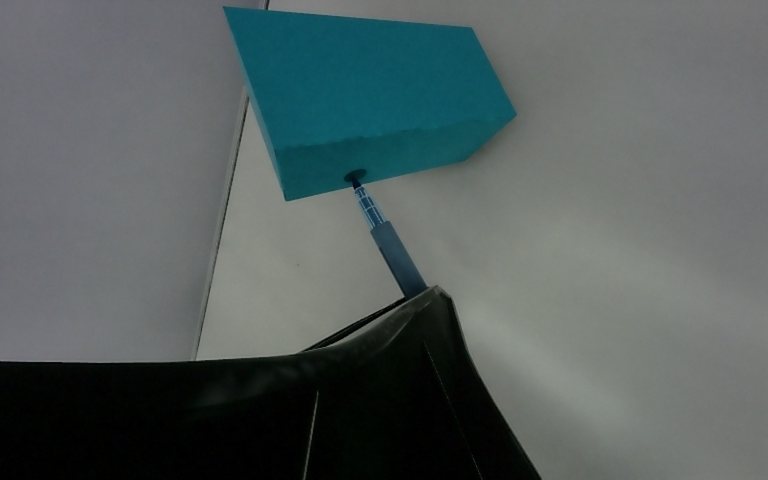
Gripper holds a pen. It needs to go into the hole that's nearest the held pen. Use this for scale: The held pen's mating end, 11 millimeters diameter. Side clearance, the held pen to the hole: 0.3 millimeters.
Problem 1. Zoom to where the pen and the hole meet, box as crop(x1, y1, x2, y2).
crop(300, 140, 420, 260)
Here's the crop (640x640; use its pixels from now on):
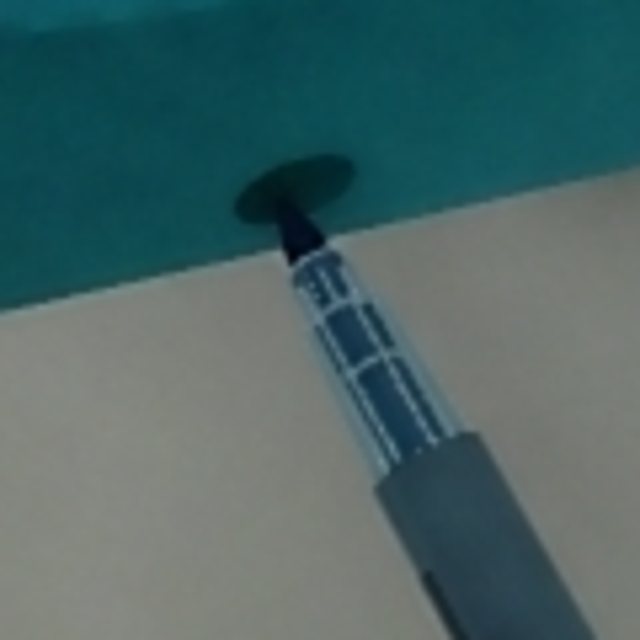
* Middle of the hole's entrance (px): [295, 191]
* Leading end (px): [281, 206]
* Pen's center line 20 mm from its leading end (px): [387, 395]
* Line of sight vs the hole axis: 66 degrees
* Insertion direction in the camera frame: [-0.37, -0.92, 0.12]
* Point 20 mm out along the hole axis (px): [376, 393]
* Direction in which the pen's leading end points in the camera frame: [-0.49, -0.87, 0.11]
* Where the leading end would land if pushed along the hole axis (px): [279, 202]
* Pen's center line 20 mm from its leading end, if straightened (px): [361, 406]
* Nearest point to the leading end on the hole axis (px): [297, 195]

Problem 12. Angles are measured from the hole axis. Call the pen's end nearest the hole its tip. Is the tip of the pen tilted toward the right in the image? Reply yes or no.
no

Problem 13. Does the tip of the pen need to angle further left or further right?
Further right

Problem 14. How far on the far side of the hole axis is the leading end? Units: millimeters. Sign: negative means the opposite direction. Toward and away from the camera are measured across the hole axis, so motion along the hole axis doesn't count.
0.9
